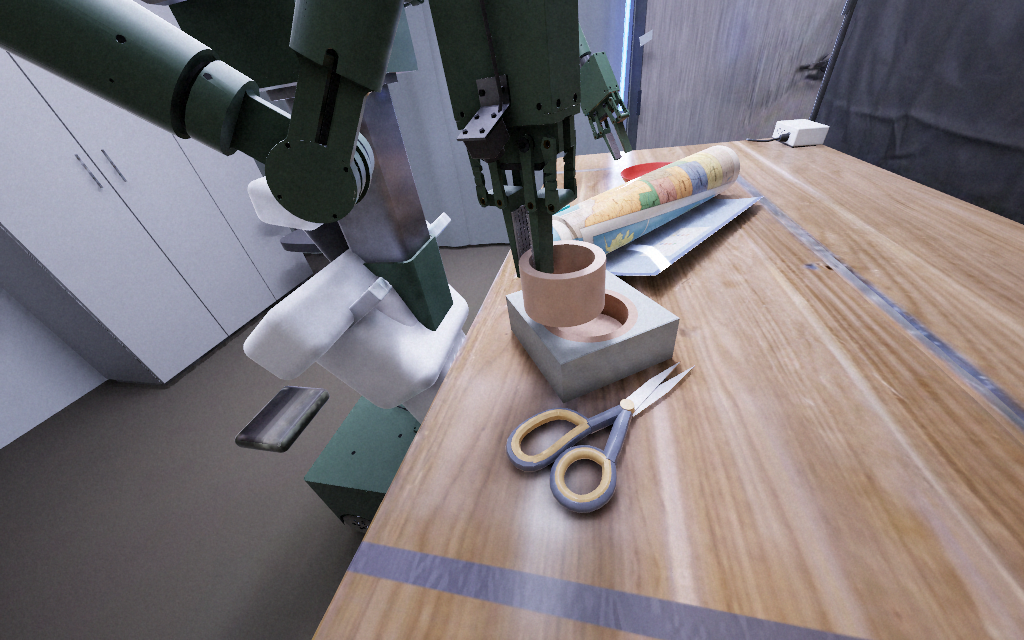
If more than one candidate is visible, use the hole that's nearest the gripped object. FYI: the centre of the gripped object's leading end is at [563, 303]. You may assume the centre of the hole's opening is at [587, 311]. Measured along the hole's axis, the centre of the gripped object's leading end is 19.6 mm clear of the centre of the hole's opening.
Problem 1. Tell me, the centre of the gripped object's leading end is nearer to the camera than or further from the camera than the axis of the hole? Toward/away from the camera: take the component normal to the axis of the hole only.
Nearer
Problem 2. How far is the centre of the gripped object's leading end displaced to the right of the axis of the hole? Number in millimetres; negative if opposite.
-24
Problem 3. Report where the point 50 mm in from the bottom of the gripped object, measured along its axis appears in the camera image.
[561, 257]
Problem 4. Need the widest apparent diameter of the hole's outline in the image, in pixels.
80 px
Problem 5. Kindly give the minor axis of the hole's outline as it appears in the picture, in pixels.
45 px
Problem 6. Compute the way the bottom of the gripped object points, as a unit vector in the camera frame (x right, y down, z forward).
[0.13, 0.81, 0.58]
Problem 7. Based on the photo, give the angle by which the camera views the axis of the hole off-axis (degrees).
55.0 degrees
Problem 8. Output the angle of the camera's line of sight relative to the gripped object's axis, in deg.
56.4 degrees
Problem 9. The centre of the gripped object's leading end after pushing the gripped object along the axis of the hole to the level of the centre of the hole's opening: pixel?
[564, 319]
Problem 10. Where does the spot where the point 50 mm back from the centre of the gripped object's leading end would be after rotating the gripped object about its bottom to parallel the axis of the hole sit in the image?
[561, 257]
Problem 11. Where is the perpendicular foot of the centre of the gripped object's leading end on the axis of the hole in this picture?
[587, 296]
